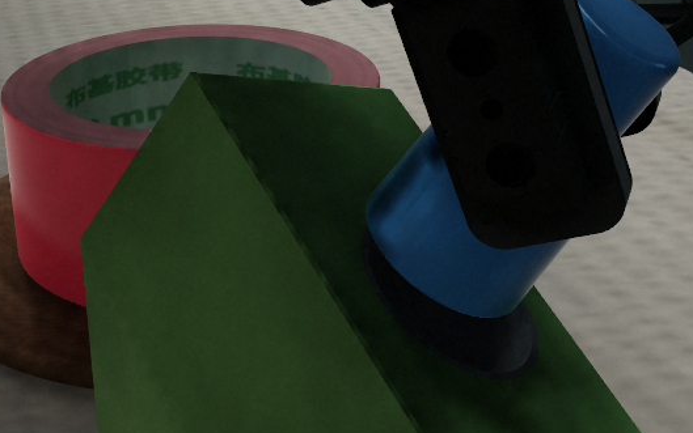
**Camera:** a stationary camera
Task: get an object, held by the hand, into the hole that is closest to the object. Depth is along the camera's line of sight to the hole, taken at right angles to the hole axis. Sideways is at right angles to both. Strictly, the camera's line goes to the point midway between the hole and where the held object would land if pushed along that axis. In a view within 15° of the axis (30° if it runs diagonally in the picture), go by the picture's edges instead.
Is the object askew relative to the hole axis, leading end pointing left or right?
right
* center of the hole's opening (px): [451, 292]
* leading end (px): [443, 249]
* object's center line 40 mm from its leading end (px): [598, 61]
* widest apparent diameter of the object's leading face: 183 px
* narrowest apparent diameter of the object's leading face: 91 px
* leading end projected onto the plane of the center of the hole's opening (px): [422, 272]
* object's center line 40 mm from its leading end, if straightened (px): [607, 67]
